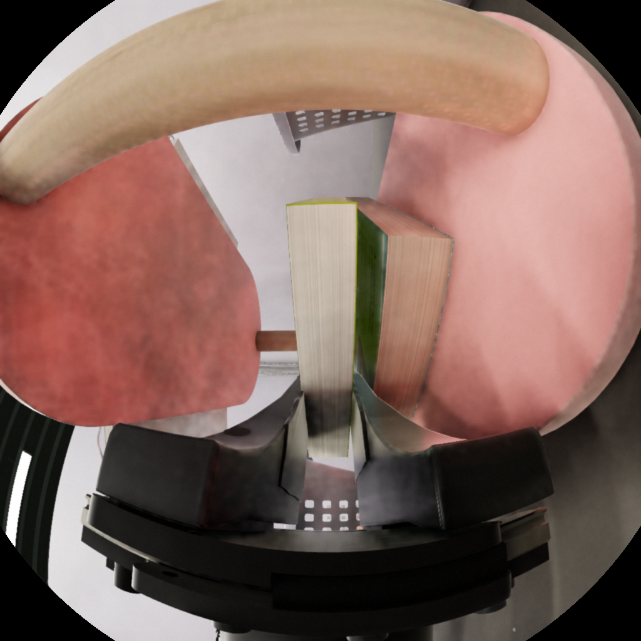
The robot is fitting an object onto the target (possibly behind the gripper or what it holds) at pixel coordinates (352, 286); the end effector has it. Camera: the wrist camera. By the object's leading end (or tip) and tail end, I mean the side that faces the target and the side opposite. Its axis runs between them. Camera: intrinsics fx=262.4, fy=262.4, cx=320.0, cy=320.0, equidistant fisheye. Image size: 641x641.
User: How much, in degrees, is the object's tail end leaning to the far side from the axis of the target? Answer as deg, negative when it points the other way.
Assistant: 1

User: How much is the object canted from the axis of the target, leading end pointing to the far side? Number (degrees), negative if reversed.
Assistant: -1

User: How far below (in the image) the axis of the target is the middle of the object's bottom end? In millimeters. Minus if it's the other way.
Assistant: -0.1

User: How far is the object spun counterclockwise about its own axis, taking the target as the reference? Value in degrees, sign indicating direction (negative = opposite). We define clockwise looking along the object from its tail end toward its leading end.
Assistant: 3

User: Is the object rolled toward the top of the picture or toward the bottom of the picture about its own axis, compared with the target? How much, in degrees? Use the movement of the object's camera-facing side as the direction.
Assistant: 3° up

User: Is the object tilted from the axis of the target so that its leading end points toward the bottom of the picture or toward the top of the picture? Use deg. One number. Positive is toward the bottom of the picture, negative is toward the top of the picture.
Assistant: 0

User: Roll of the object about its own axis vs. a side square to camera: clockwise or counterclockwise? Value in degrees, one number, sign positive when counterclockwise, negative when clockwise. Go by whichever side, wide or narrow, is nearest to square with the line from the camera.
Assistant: -20
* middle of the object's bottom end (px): [342, 286]
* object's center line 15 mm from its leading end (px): [321, 287]
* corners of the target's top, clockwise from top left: [343, 196], [385, 234], [362, 449], [343, 301]
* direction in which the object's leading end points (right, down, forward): [1.00, -0.02, -0.04]
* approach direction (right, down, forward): [1.00, -0.02, -0.03]
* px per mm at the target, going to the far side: 0.1
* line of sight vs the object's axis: 87°
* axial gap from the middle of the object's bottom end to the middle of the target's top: 8.7 mm
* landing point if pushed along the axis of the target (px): [353, 286]
